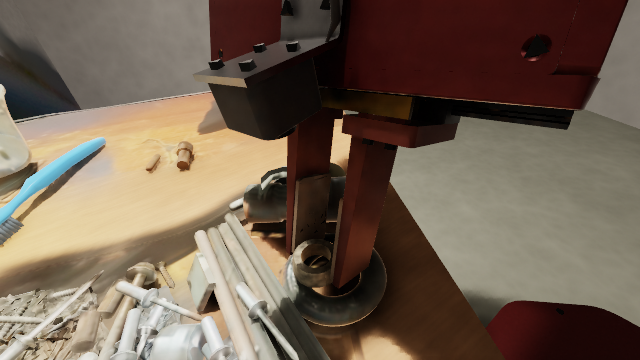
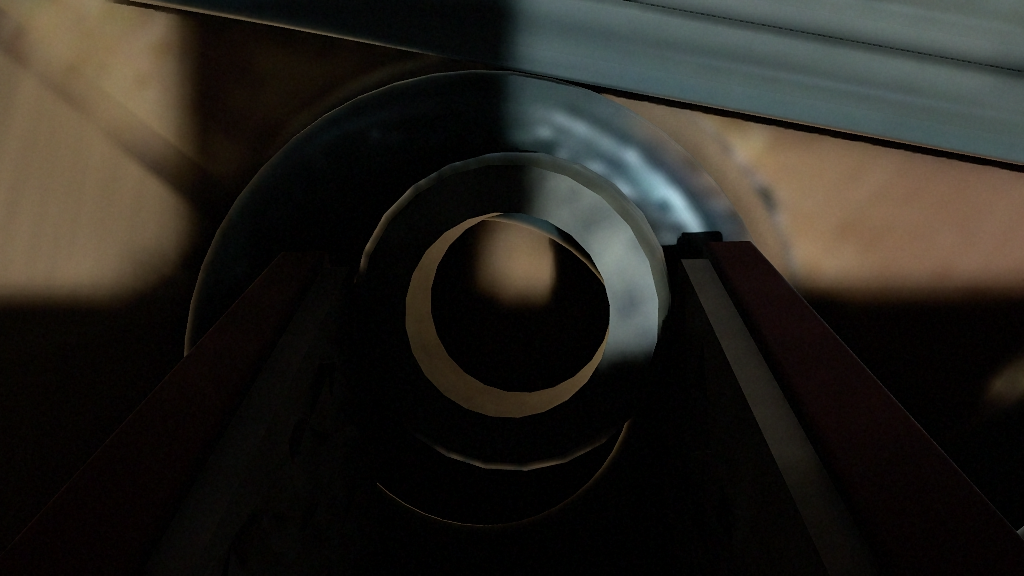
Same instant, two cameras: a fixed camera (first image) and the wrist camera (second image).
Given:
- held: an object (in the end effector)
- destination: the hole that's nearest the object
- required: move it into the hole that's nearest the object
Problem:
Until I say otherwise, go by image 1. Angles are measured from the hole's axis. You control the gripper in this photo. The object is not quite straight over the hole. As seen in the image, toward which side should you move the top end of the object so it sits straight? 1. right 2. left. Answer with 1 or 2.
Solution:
2

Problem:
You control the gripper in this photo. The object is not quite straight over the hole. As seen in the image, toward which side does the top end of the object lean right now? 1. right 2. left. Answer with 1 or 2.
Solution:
1

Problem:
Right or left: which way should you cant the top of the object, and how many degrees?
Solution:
Left, 3 degrees

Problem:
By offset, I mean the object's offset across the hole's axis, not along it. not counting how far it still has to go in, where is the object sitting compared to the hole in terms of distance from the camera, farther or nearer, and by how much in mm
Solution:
nearer, 1.2 mm

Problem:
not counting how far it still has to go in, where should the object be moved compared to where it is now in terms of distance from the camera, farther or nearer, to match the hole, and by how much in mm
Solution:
farther, 1.2 mm

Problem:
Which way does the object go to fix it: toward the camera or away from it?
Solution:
Away from the camera, 1.2 mm.

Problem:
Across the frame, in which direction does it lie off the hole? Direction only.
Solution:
left

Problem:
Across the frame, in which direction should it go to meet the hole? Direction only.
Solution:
right

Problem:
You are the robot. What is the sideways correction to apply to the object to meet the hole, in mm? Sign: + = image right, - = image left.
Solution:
+7.9 mm
